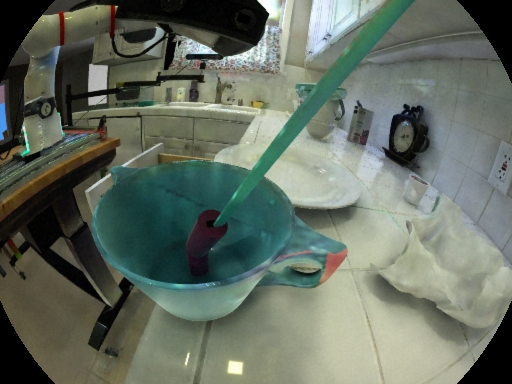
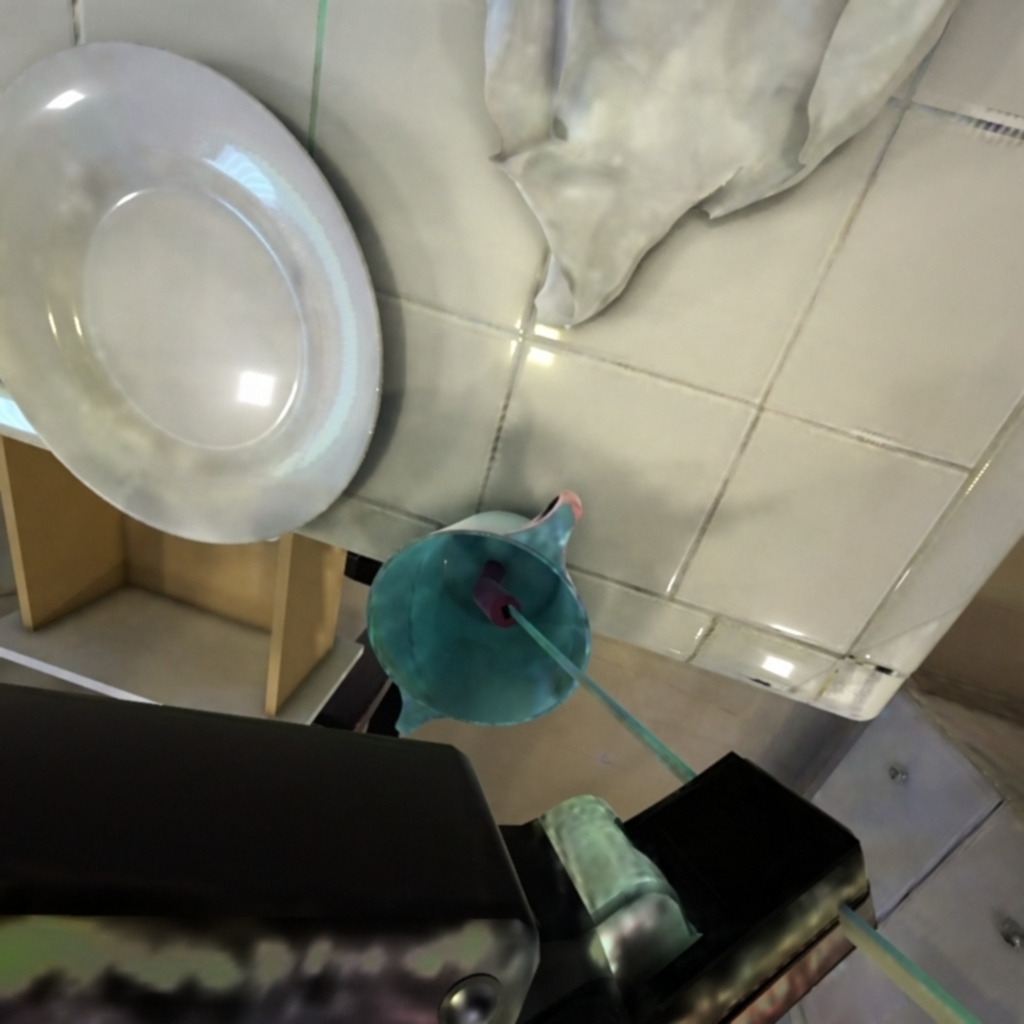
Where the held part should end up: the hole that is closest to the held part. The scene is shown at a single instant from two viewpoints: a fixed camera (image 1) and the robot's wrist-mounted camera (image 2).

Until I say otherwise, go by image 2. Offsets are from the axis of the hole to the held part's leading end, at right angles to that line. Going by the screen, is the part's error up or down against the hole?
The error is up on the screen.

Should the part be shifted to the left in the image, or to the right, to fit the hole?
It should be shifted to the left.
